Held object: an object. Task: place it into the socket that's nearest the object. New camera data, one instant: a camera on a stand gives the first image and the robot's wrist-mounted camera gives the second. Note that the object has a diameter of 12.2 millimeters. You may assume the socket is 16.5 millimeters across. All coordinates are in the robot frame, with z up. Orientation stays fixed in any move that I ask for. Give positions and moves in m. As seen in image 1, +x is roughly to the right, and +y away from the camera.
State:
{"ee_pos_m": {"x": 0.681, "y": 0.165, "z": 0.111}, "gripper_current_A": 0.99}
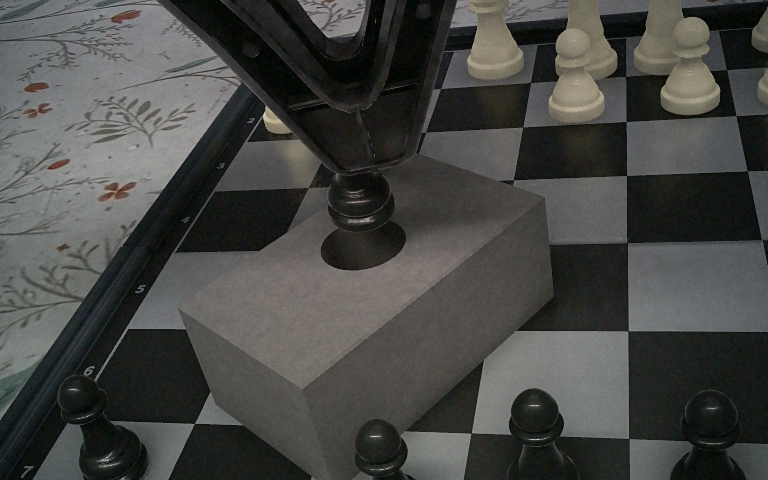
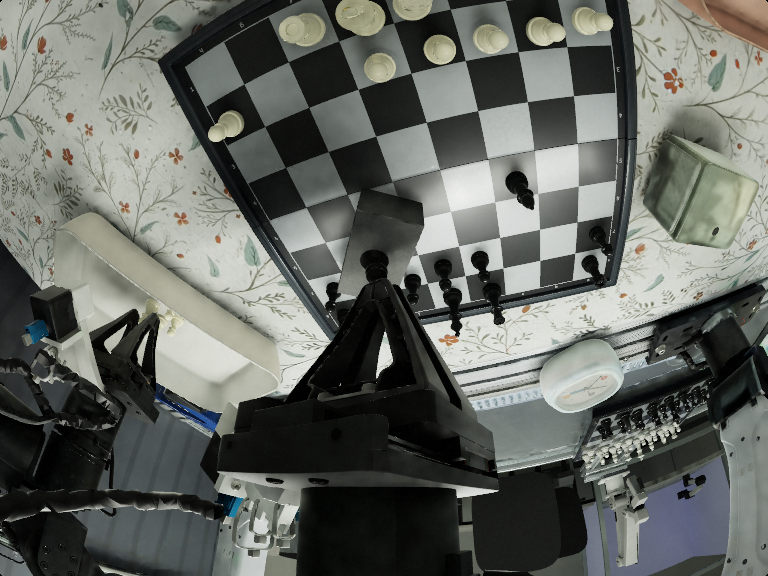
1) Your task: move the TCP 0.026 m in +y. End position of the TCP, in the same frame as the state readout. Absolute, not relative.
{"x": 0.681, "y": 0.191, "z": 0.111}

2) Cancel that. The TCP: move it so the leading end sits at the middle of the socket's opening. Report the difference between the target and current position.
{"x": -0.001, "y": 0.001, "z": -0.008}
